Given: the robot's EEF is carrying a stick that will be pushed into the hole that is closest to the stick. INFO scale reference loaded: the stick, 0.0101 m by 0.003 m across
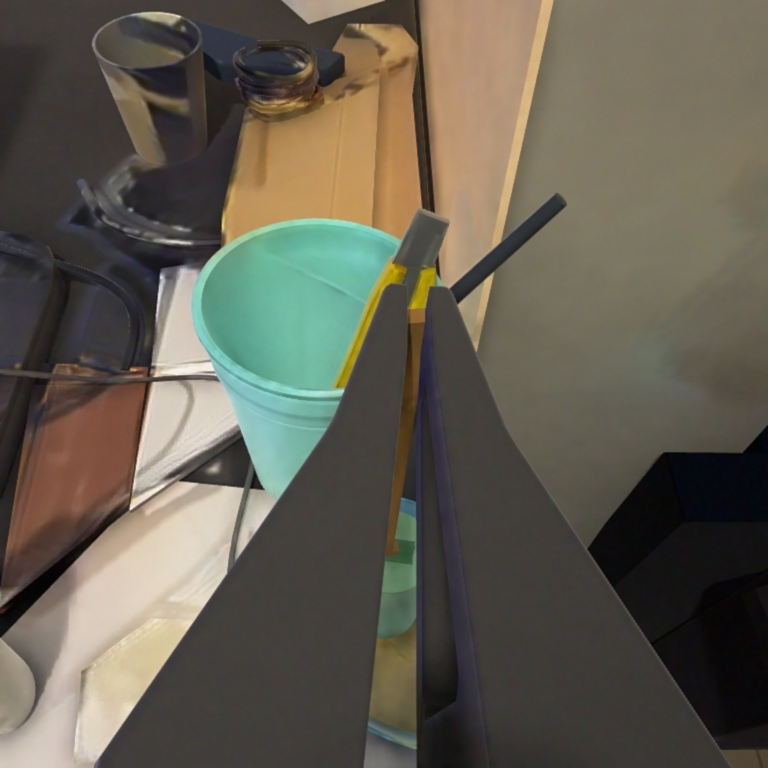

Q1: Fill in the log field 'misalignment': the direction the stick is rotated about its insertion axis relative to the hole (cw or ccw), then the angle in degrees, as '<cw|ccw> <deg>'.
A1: ccw 15
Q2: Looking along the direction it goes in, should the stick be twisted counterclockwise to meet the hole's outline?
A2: No.
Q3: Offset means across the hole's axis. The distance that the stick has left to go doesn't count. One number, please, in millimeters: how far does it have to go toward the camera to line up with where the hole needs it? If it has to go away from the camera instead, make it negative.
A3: -5.3 mm
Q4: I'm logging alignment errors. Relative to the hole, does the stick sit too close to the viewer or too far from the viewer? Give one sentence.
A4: It sits too close to the viewer.
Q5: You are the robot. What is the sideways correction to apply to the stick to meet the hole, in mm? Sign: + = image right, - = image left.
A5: +2.8 mm
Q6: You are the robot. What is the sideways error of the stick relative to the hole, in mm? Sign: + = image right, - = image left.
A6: -2.8 mm
